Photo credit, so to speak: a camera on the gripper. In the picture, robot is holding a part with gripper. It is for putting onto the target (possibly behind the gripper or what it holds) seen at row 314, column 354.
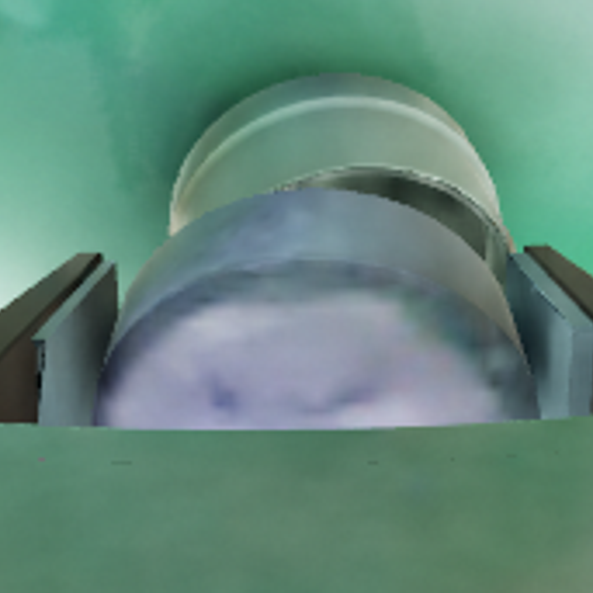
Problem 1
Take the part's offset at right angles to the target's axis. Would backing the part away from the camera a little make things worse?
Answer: No
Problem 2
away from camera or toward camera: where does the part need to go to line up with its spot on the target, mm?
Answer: away from camera, 1.7 mm
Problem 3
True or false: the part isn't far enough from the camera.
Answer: True
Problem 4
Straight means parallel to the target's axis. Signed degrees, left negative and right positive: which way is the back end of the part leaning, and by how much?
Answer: -6°
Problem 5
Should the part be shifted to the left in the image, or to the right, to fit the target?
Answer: It should be shifted to the right.
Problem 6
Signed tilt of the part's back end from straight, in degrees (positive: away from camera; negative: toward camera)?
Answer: -4°
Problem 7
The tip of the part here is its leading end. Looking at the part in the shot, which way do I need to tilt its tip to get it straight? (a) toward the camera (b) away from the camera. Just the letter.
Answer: a
